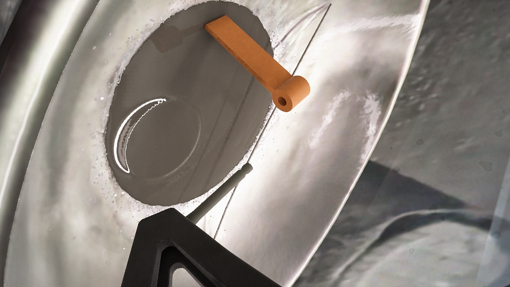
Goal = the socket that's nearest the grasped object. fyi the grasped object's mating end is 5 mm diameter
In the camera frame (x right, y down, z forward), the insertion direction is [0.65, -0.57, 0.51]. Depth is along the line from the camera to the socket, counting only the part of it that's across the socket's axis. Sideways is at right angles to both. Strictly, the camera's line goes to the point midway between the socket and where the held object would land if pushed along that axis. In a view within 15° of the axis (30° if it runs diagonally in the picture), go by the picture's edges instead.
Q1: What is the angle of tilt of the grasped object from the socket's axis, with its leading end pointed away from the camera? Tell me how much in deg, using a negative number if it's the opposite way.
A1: +1
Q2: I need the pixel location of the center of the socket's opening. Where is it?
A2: (282, 101)
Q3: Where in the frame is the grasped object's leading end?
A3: (249, 166)
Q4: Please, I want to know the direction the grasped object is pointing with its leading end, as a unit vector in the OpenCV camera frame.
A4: [0.64, -0.56, 0.52]
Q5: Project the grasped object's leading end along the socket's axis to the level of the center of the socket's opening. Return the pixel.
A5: (294, 124)
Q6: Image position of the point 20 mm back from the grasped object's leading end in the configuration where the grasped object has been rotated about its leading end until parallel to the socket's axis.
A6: (221, 192)
